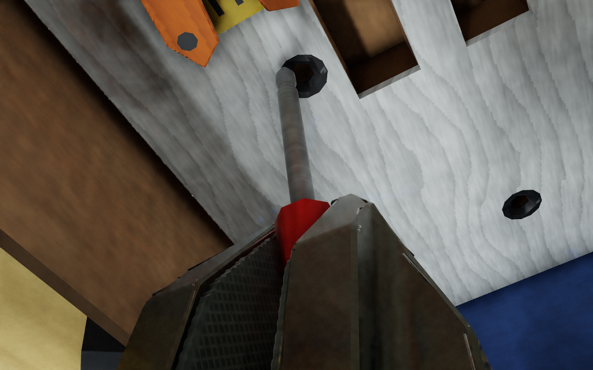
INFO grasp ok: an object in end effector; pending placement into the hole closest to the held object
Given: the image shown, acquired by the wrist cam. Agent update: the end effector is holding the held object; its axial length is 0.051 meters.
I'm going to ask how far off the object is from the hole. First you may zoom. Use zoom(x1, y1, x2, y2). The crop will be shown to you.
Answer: zoom(210, 20, 370, 180)
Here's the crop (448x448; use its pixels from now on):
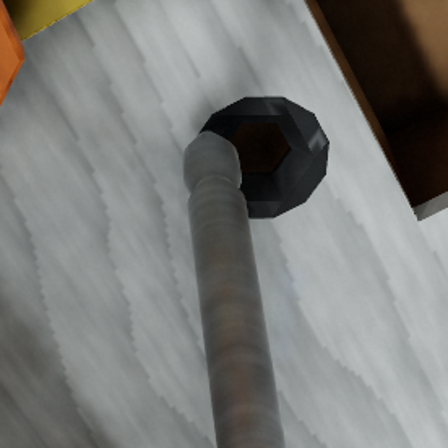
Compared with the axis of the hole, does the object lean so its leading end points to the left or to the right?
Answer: right
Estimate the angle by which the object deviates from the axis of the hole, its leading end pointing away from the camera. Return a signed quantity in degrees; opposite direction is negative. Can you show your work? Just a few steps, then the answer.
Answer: Leading end at (206,139)
20 mm back along its center line: (232,319)
If it were straight, that would be at (241,298)
The difference has a component of 19.0 px further from the camera
At about 13.14 px/mm, that's 19.0 / 13.14 = 1.4 mm
Its rear end leans asin(1.4 / 20) = 4° that way, so its leading end points nearer to the camera
=> -4
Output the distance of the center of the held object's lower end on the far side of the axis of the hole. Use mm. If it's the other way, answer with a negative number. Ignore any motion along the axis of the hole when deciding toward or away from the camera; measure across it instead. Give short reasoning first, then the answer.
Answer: Leading end at (206,139), hole at (260,158)
Gap along the axis ≈ 0.8 mm
Pushed straight in, it lands at (205,133)
Its miss has a component of 37.7 px nearer to the camera
Scale that way ≈ 12.24 px/mm
Offset = 37.7 / 12.24 = 3.1 mm
=> -3.1
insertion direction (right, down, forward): [-0.12, -0.64, 0.76]
